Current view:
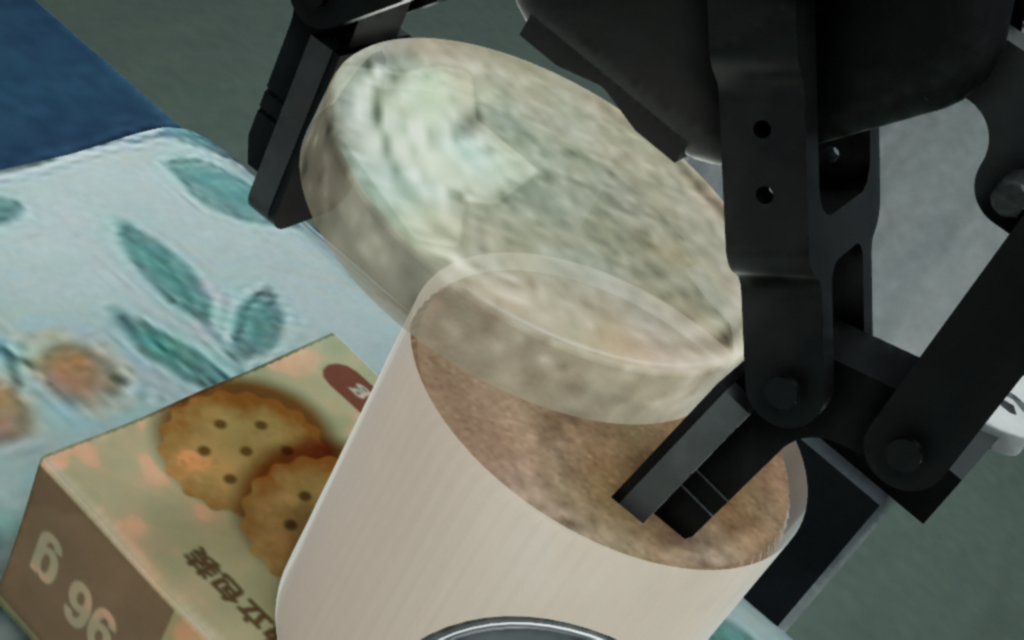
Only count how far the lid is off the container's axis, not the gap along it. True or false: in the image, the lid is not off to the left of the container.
False
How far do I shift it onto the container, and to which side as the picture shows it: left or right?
26.4 mm to the right
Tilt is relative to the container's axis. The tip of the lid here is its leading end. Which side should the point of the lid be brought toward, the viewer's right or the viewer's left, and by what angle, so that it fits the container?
The viewer's right, 3°
